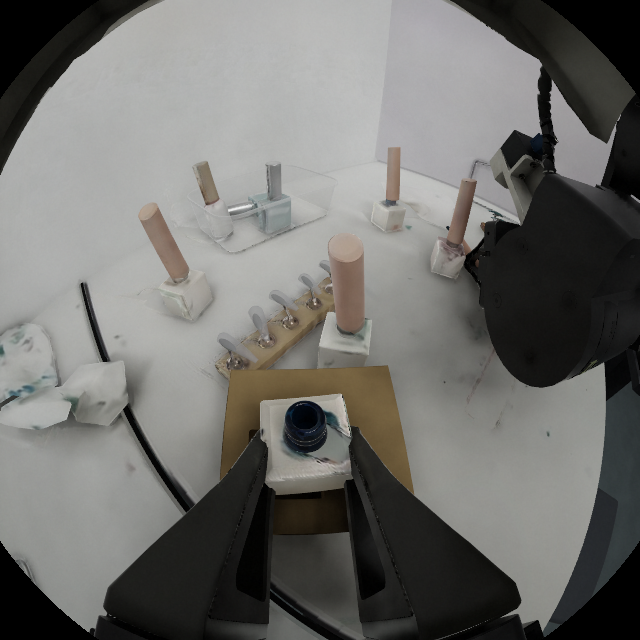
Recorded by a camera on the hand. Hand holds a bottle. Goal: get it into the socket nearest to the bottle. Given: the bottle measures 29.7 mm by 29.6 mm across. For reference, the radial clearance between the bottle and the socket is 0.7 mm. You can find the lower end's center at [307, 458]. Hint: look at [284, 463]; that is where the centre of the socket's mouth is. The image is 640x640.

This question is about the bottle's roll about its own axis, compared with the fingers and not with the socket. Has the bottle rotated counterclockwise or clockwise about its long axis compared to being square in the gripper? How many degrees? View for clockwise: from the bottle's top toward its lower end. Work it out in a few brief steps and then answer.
Across its lower end, its midline runs from [271, 461] to [343, 454]
Square in the fingers, that would run from [271, 458] to [343, 457]
So it's rolled about 6° counterclockwise
=> 6° counterclockwise

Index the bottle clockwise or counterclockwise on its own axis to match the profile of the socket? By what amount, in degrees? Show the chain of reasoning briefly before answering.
Across its lower end, its midline runs from [271, 461] to [343, 454]
Matched to the socket, that would run from [271, 459] to [343, 456]
So it's rolled about 4° counterclockwise
=> 4° clockwise

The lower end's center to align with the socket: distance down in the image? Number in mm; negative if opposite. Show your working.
Lower end at [307, 458], socket at [284, 463]
Gap along the axis ≈ 1.6 mm
Pushed straight in, it lands at [307, 459]
Its miss has a component of 5.2 px up in the image
Scale that way ≈ 2.26 px/mm
Offset = 5.2 / 2.26 = 2.3 mm
=> 2.3

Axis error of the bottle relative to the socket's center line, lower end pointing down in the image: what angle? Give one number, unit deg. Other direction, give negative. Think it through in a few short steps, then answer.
Lower end at [307, 458]
30 mm back along its center line: [305, 431]
If it were straight, that would be at [307, 438]
The difference has a component of 7.1 px up in the image
At about 2.97 px/mm, that's 7.1 / 2.97 = 2.4 mm
Its top leans asin(2.4 / 30) = 5° that way, so its lower end points down in the image
=> 5

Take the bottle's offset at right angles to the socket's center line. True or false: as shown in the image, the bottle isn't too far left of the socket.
True

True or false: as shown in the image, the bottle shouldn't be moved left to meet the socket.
False
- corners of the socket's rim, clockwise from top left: [249, 429], [319, 428], [324, 498], [246, 498]
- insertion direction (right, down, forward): [-0.04, 0.67, 0.74]
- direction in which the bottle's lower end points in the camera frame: [-0.02, 0.73, 0.69]
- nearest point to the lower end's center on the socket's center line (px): [284, 462]
